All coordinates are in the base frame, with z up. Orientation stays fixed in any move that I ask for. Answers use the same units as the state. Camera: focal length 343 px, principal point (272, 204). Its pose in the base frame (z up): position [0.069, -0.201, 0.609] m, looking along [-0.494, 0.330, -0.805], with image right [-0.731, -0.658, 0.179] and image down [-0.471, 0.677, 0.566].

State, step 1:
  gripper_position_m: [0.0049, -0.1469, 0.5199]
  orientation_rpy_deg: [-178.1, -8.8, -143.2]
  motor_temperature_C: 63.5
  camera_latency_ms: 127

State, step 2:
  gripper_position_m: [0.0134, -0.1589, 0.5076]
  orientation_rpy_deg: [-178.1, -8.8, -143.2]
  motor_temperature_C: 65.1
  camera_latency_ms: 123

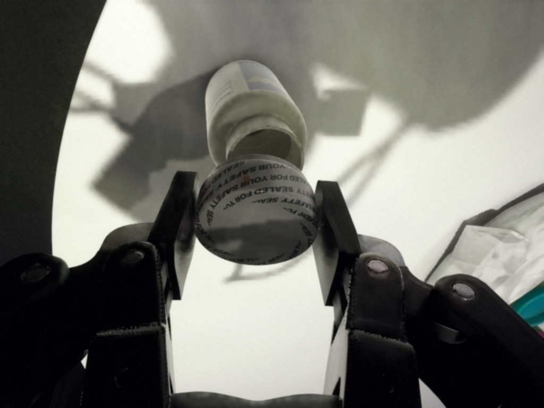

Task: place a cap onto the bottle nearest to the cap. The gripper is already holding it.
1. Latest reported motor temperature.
65.1 C

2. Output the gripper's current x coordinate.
0.0134

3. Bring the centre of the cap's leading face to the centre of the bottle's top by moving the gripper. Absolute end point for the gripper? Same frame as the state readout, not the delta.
[0.0073, -0.1627, 0.4839]

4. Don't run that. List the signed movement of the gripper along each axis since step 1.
[0.0085, -0.0120, -0.0123]

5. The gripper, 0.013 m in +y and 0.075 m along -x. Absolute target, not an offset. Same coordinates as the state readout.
[-0.0616, -0.1459, 0.5076]
